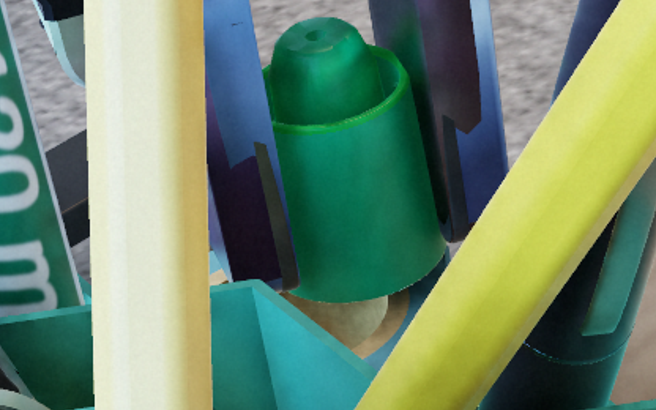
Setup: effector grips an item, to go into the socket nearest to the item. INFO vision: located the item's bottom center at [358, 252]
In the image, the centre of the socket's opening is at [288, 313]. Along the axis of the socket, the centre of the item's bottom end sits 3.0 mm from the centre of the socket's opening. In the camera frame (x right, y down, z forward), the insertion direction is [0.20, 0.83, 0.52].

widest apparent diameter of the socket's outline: 201 px
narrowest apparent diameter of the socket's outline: 110 px
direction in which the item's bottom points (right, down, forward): [0.20, 0.82, 0.53]
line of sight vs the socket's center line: 57 degrees
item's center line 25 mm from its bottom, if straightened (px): [319, 48]
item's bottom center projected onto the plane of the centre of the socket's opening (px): [362, 275]
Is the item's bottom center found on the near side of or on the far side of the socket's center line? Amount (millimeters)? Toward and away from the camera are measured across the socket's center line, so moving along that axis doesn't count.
far side, 4.4 mm
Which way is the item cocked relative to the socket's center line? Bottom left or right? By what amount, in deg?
0 degrees
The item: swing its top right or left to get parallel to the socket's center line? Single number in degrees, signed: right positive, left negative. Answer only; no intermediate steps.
0
